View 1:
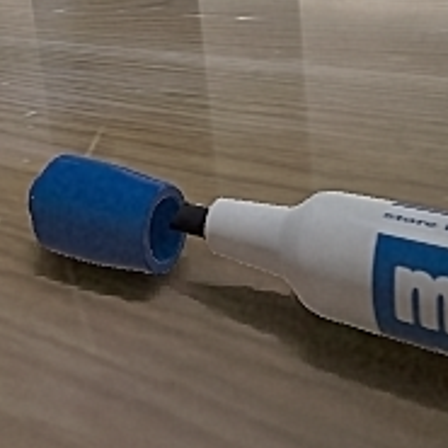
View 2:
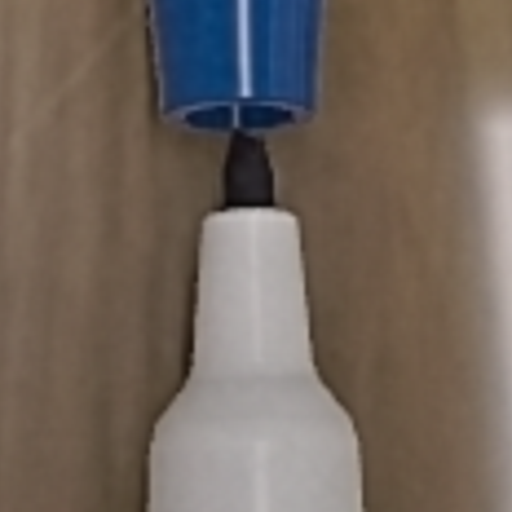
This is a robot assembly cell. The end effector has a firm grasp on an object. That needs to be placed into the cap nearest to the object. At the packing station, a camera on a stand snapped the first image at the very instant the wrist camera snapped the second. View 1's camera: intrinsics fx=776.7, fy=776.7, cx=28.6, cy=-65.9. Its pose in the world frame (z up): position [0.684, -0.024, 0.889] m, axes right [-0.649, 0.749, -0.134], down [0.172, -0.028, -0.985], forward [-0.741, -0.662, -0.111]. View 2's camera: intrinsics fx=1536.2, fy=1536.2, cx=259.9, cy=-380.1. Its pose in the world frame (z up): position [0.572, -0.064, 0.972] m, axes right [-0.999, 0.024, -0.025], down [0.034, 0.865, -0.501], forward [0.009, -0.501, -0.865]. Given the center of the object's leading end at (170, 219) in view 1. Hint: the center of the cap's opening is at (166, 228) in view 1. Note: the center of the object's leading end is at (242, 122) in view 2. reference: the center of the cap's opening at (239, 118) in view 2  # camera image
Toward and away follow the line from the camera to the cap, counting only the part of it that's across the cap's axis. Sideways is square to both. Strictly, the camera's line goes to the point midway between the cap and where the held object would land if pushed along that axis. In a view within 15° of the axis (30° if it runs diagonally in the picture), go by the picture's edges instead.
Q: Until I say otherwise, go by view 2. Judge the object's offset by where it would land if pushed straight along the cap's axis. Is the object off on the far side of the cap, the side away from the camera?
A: No
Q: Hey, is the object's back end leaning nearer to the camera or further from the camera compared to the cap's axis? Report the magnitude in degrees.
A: 0°
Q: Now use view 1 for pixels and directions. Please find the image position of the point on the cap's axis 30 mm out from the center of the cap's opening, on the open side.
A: (341, 274)
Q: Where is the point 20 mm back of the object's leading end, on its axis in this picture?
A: (281, 247)
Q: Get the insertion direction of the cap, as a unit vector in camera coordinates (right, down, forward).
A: [-0.75, 0.03, 0.66]
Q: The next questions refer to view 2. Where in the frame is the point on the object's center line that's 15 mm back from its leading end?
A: (245, 292)
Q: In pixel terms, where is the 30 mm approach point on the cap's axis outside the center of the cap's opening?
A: (245, 473)
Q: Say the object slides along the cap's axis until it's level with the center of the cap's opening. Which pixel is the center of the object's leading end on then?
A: (242, 114)
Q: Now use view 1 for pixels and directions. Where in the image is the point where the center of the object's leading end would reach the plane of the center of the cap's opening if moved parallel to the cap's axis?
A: (166, 218)
